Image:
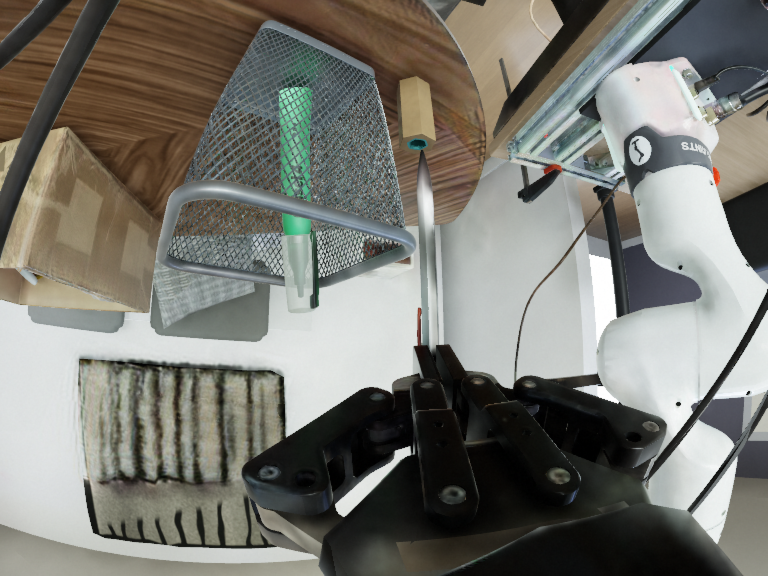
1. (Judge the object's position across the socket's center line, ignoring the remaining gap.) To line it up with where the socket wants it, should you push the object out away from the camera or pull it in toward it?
Pull in

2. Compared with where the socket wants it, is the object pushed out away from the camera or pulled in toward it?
Pushed out

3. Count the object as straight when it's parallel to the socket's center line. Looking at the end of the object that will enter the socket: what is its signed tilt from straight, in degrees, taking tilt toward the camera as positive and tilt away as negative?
5.4°

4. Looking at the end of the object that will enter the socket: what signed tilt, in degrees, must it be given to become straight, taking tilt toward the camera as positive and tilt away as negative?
-5.4°

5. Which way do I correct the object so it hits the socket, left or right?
left

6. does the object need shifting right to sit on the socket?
no

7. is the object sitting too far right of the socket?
yes
